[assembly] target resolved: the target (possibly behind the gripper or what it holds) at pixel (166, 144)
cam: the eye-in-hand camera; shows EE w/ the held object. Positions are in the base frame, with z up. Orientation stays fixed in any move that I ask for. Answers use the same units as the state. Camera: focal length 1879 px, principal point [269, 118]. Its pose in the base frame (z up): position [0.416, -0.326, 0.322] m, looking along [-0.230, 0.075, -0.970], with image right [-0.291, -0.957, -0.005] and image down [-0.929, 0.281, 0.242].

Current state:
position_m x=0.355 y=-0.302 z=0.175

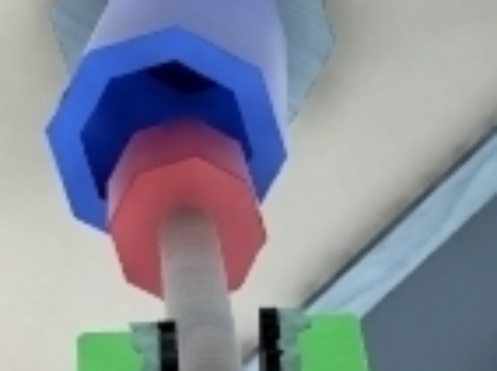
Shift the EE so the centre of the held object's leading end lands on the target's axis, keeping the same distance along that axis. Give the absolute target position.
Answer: x=0.360 y=-0.301 z=0.175
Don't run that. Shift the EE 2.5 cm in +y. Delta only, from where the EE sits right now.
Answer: x=0.000 y=0.025 z=0.000
